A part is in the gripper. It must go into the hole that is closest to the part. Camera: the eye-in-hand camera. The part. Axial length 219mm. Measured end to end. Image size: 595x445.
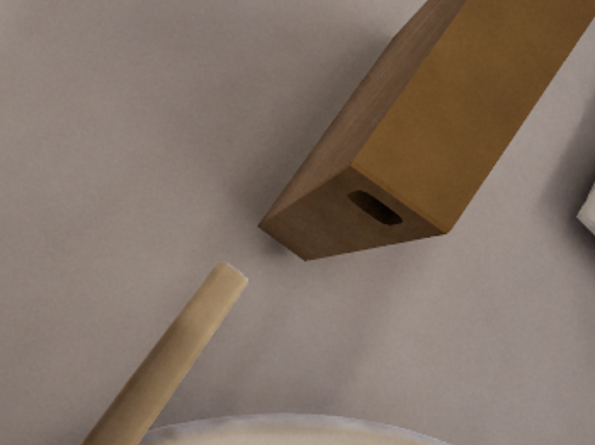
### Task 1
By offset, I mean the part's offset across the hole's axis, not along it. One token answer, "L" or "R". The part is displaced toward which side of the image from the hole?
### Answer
L
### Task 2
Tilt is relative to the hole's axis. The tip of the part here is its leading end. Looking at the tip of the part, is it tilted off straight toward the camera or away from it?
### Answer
Away
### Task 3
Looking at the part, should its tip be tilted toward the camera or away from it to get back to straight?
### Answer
toward
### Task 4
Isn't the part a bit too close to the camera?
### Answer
Yes
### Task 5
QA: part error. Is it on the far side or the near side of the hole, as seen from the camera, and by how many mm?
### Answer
Near side, 11.3 mm
